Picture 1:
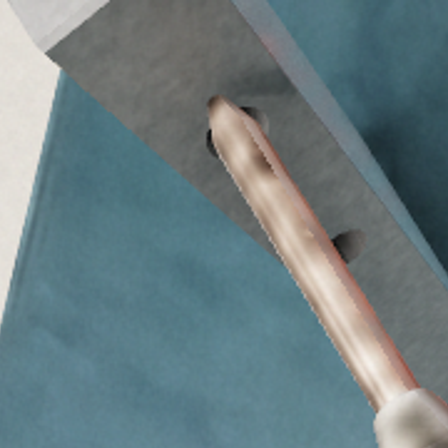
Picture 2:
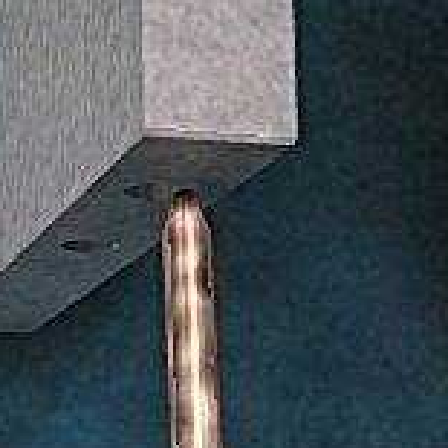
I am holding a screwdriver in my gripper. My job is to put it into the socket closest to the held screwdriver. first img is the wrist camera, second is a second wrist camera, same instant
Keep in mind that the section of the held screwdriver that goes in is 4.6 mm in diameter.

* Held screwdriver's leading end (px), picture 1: [217, 104]
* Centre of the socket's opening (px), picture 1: [238, 134]
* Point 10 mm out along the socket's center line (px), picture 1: [292, 220]
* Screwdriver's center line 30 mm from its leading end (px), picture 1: [381, 373]
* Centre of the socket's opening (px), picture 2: [155, 191]
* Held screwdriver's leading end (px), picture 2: [184, 193]
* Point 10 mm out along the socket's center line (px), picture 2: [156, 291]
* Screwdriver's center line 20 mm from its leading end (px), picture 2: [194, 400]
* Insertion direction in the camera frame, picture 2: [-0.02, -0.97, 0.25]
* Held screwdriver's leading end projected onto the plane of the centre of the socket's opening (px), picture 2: [184, 175]
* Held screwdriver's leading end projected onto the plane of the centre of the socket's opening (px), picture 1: [207, 88]

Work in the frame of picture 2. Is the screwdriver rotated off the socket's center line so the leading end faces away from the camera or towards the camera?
Away

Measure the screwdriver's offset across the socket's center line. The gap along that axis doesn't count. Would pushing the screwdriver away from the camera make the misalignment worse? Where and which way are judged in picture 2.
No

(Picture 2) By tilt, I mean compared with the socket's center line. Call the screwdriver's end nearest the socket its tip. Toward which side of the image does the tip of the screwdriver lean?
Left

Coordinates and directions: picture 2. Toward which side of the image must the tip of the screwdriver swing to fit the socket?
Right

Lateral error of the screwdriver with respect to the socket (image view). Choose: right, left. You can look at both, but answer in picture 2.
Right
